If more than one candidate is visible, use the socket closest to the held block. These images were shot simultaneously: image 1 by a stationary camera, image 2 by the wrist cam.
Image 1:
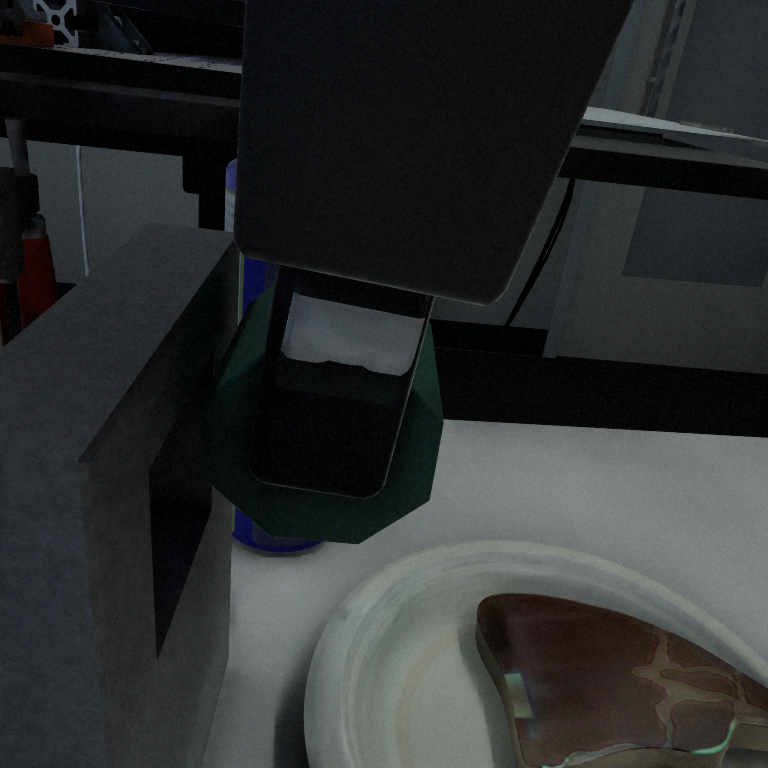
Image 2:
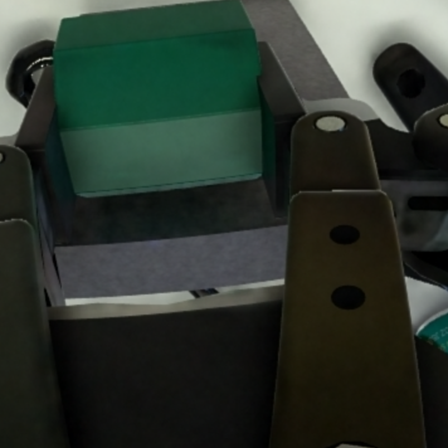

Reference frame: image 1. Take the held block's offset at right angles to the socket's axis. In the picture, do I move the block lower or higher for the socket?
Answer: Move it lower in the picture.
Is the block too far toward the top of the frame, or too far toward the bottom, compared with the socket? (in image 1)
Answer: Too far toward the top
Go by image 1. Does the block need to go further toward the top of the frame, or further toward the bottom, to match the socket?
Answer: Further toward the bottom
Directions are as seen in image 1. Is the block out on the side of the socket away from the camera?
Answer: Yes
